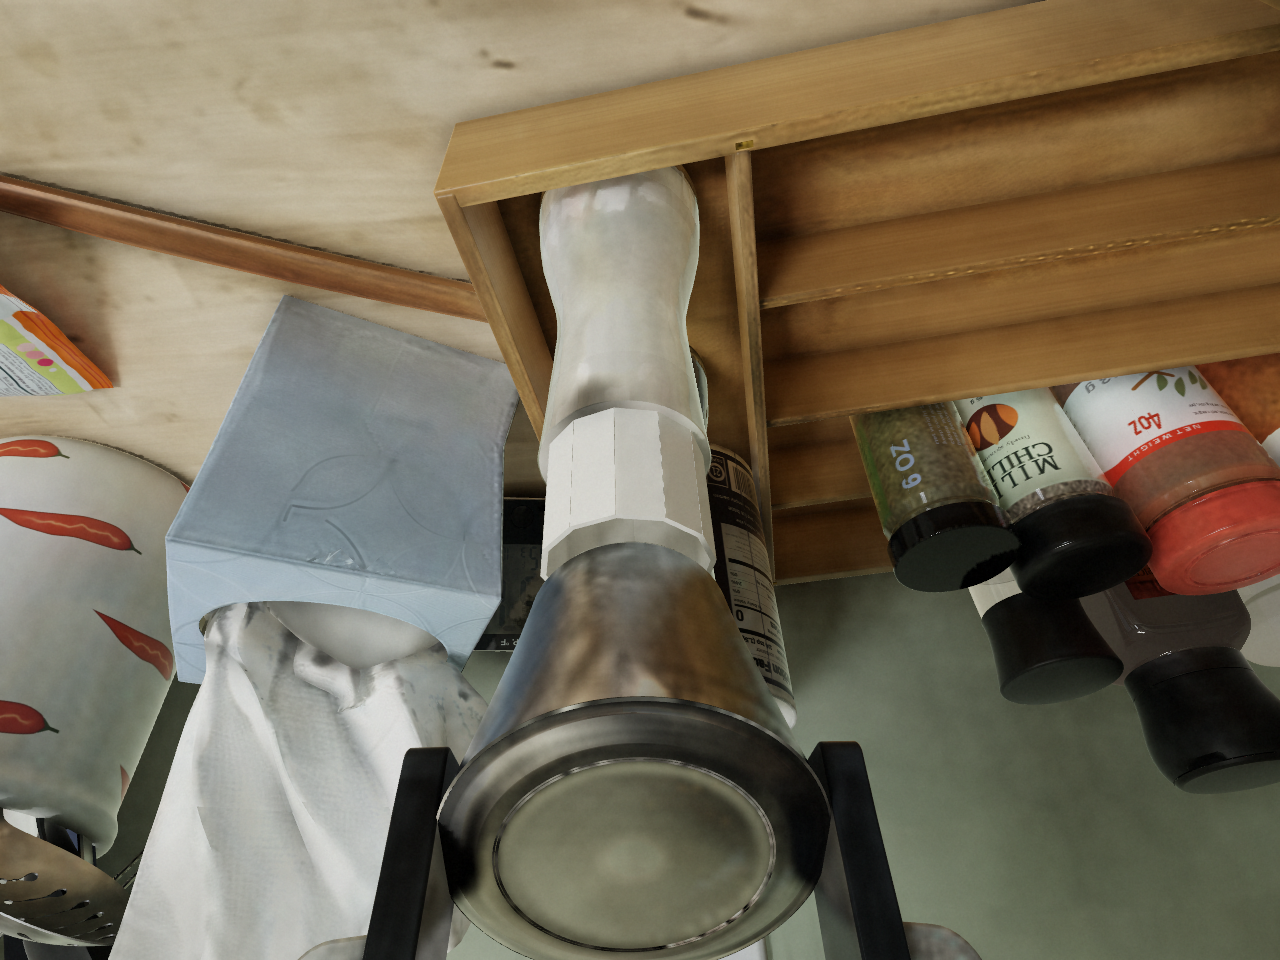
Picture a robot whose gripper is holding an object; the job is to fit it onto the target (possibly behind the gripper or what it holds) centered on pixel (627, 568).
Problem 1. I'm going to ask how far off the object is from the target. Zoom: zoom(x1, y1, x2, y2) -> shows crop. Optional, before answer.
zoom(300, 390, 850, 940)
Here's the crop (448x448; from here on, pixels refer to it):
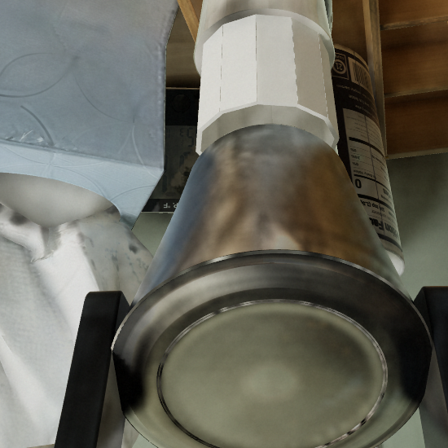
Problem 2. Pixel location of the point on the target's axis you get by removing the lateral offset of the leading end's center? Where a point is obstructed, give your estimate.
(268, 180)
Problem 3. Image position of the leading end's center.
(268, 194)
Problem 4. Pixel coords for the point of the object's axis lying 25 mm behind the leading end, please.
(270, 254)
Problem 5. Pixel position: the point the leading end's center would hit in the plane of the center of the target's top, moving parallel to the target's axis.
(267, 159)
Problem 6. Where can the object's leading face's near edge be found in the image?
(266, 122)
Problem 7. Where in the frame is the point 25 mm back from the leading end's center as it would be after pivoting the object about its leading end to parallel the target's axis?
(270, 278)
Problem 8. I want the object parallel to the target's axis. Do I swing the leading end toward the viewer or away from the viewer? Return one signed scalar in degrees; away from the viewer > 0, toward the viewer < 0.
-25
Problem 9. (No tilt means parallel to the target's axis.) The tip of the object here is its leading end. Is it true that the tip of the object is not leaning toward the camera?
Yes
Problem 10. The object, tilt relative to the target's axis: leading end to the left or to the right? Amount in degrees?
0°
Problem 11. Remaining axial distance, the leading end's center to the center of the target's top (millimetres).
11.9 mm
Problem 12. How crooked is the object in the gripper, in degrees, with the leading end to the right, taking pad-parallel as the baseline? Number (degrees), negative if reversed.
0
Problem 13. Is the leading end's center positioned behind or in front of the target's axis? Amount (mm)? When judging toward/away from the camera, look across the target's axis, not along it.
8.1 mm behind
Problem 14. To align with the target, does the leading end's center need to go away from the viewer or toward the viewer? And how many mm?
8.1 mm toward
